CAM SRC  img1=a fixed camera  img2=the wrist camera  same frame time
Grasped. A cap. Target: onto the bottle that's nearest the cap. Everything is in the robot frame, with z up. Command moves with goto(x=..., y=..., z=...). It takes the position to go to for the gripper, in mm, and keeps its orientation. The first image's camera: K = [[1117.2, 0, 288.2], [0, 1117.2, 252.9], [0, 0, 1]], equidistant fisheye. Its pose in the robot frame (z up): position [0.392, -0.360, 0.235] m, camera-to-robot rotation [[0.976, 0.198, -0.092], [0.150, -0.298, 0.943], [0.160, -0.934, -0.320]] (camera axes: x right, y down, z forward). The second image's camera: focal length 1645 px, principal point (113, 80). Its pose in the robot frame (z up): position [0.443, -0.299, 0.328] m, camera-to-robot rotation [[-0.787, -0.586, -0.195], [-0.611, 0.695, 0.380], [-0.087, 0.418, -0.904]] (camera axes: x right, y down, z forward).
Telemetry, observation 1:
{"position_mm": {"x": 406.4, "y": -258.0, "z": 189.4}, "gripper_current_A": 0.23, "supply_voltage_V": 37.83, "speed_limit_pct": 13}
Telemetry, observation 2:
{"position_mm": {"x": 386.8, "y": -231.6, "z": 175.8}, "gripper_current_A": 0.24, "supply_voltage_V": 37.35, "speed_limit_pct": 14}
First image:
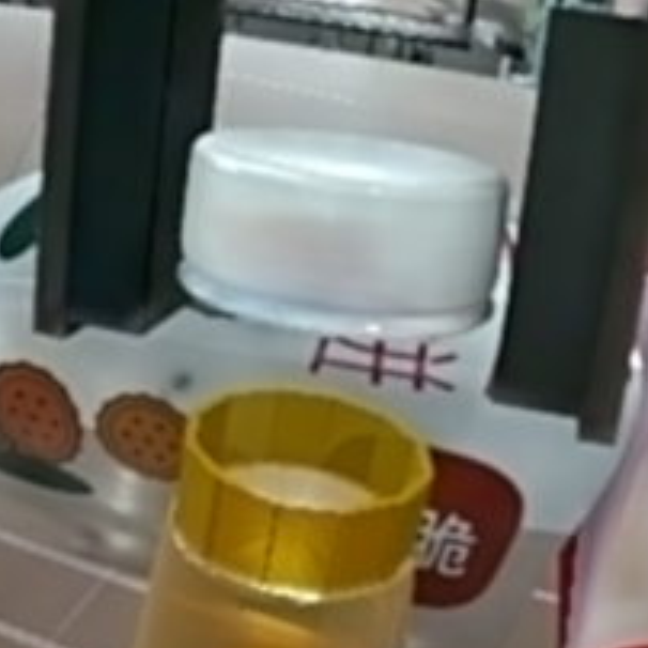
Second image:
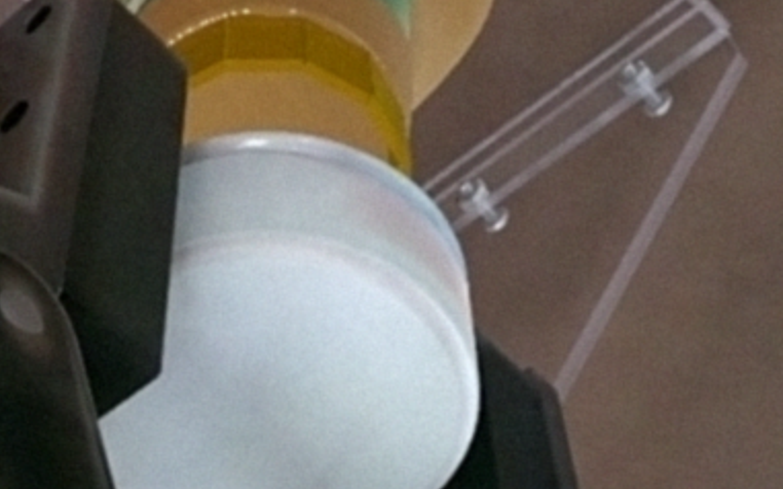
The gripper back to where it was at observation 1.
goto(x=406.4, y=-258.0, z=189.4)
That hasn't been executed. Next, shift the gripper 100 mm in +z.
goto(x=386.8, y=-231.6, z=275.8)
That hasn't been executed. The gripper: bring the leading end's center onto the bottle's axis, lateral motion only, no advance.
goto(x=387.0, y=-231.1, z=175.8)
